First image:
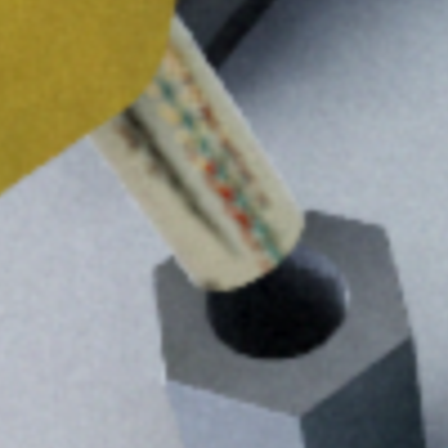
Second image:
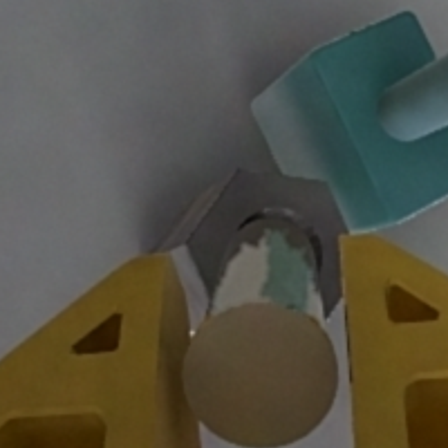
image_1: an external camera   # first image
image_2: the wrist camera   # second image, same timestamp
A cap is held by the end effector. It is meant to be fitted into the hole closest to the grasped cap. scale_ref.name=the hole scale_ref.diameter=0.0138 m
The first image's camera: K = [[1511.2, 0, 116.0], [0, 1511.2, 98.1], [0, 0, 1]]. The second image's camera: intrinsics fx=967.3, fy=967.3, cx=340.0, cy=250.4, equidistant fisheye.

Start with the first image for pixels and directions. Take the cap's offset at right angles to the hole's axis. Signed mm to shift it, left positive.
-2 mm
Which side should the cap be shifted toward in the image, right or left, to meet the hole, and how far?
Right, 2 mm
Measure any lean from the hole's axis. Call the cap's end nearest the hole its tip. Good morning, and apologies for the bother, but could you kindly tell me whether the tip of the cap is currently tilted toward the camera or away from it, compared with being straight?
Toward
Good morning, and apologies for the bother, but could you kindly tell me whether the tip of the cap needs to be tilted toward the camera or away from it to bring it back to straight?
Away
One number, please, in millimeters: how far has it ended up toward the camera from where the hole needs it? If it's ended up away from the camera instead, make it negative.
-3 mm
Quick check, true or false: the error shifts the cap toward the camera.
False
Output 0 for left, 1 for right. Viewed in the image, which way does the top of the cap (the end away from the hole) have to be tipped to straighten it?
1
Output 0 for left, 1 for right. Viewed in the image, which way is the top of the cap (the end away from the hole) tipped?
0
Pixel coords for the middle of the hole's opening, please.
x=276, y=300
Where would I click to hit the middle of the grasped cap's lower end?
x=245, y=242
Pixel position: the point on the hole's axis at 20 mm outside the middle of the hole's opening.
x=248, y=162
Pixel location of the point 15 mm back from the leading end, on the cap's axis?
x=165, y=126
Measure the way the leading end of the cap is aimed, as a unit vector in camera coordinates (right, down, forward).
[0.52, 0.74, 0.42]
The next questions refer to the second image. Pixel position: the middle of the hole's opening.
x=277, y=255
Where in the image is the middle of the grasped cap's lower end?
x=269, y=262
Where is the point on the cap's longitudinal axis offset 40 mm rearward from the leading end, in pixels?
x=261, y=361
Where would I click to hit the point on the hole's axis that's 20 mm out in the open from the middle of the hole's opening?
x=322, y=243
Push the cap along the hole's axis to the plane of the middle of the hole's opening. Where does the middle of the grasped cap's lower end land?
x=258, y=265
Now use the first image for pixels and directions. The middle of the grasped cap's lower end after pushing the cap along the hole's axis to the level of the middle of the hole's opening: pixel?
x=254, y=281
